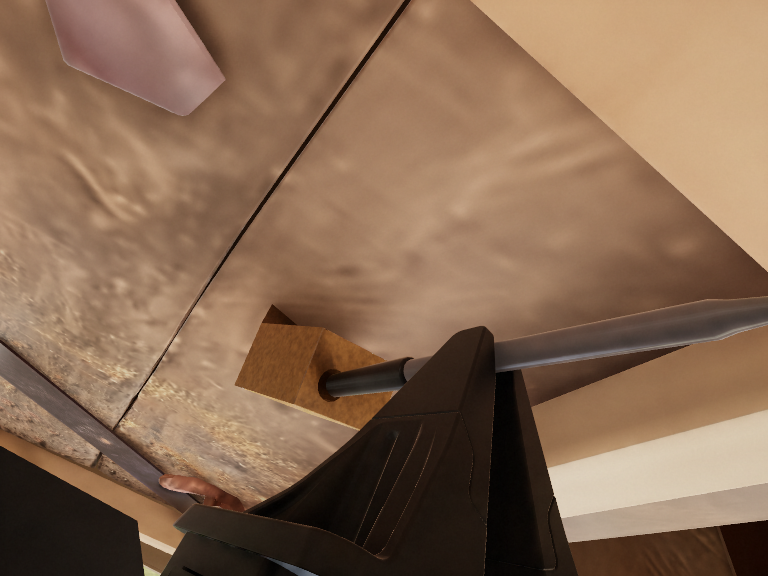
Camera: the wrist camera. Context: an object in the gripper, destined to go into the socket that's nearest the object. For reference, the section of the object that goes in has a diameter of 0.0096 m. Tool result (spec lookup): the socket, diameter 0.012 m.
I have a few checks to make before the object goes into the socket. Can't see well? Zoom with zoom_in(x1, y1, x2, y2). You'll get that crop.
zoom_in(300, 350, 400, 450)
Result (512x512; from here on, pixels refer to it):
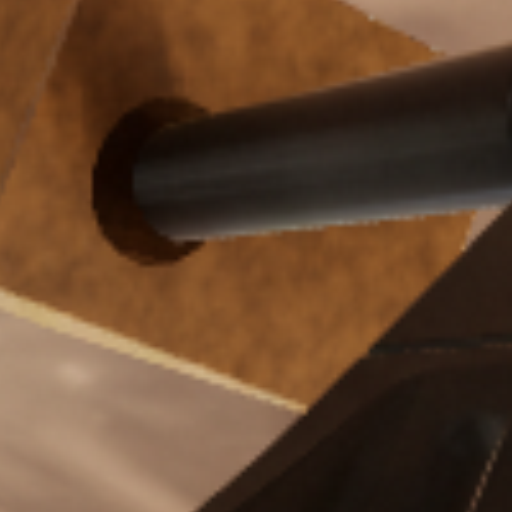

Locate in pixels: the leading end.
[170, 184]

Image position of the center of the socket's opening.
[163, 180]

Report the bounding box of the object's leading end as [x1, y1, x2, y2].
[121, 126, 218, 243]

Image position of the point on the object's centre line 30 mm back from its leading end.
[434, 138]

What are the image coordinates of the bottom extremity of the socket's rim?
[142, 265]

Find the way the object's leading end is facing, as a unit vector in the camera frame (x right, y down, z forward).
[-0.63, 0.24, 0.74]

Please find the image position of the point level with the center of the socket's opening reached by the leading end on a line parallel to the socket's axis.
[158, 181]

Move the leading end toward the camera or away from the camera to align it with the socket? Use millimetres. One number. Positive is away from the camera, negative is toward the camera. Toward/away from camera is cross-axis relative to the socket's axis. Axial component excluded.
0.4
